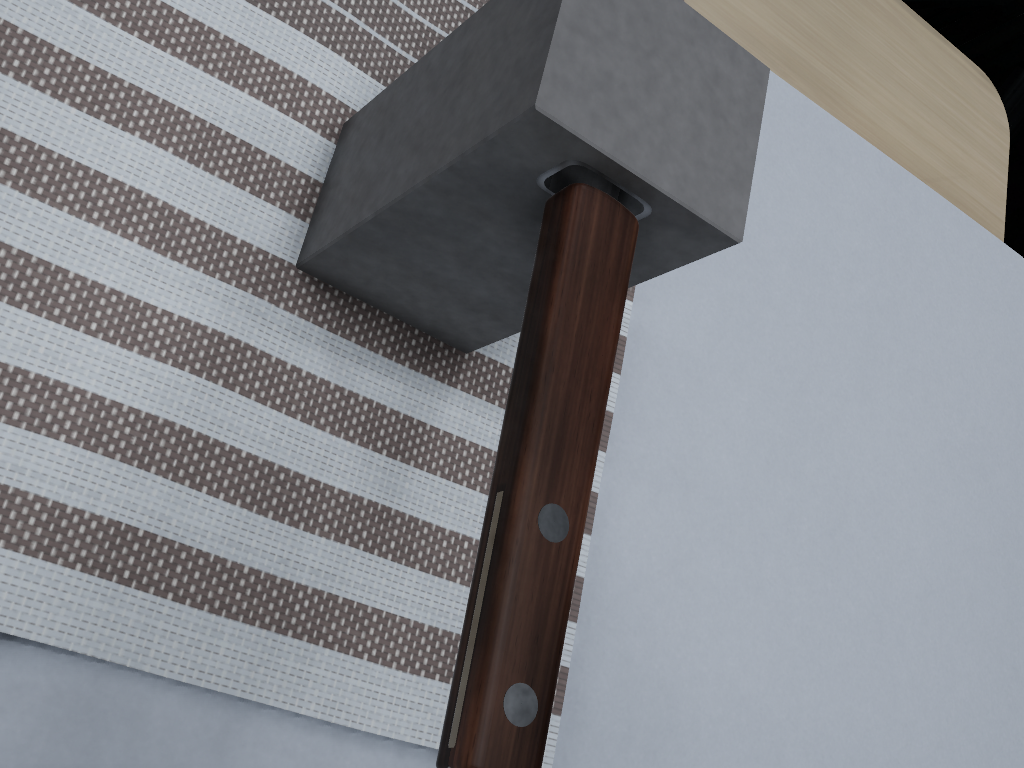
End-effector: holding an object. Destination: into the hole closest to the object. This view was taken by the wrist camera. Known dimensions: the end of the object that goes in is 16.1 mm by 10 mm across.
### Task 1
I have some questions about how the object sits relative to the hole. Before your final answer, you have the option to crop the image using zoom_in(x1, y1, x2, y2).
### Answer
zoom_in(360, 40, 860, 540)
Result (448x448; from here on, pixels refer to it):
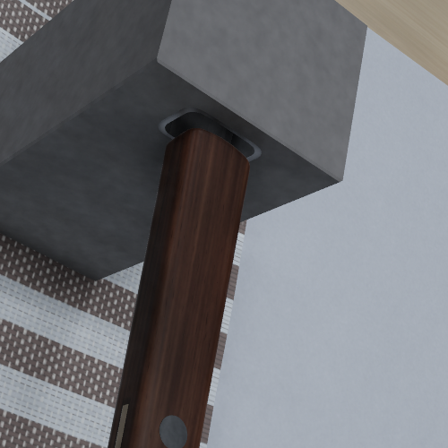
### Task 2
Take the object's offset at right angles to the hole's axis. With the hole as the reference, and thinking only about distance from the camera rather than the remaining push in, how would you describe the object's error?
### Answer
Closer to the camera than the target
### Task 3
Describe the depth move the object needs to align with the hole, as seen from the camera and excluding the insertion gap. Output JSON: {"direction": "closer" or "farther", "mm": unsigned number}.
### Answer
{"direction": "farther", "mm": 2.5}
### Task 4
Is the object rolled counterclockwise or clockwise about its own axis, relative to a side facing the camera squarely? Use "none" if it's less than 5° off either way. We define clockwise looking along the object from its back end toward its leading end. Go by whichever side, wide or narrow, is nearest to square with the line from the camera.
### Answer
clockwise
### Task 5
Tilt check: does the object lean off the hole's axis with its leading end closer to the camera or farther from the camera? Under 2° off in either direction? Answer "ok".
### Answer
farther
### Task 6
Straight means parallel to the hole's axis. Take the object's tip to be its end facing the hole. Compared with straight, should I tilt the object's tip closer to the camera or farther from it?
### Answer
Closer to the camera.
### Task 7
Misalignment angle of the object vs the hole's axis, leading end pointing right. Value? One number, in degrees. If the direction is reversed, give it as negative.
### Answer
-1.5
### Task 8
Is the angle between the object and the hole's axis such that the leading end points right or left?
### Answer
left
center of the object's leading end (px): [210, 147]
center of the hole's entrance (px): [210, 139]
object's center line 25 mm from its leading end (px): [189, 255]
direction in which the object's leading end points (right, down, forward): [0.19, -0.88, 0.45]
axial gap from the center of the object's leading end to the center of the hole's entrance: 3.3 mm
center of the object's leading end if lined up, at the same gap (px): [206, 153]
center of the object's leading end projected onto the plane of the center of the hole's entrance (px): [213, 133]
